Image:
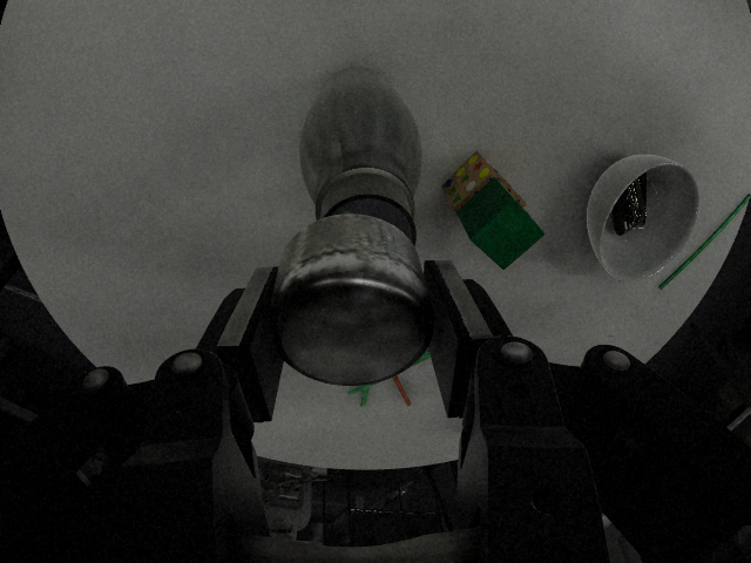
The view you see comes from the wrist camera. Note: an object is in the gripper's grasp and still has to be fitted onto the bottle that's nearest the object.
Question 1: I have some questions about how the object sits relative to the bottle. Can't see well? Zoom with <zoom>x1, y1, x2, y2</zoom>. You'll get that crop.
<zoom>250, 130, 510, 390</zoom>
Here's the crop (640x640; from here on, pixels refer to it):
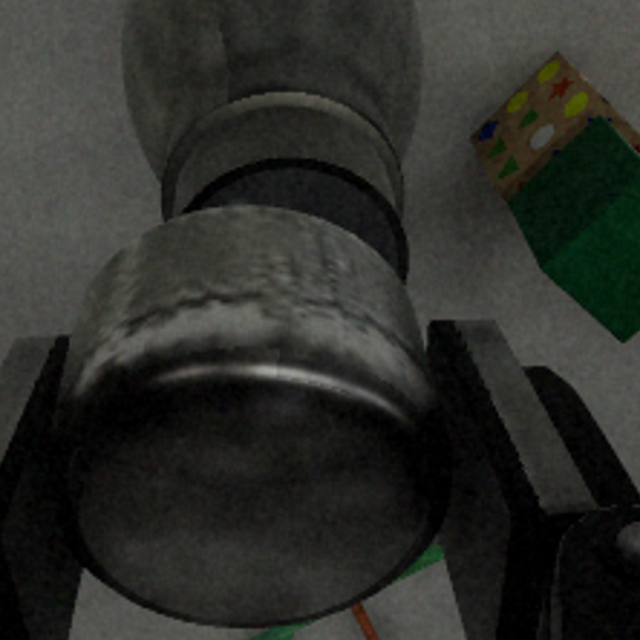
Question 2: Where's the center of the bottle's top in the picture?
(288, 268)
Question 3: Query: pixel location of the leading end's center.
(245, 350)
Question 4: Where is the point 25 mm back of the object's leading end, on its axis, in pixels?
(249, 514)
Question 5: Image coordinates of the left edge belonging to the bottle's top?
(165, 275)
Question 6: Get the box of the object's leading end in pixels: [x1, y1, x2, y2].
[75, 199, 416, 471]
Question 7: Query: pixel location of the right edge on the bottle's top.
(410, 263)
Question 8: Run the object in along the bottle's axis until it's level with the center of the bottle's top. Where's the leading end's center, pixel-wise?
(245, 265)
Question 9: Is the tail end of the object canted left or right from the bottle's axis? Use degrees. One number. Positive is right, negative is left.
0
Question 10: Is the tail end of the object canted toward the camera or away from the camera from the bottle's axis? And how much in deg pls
Away, 1°
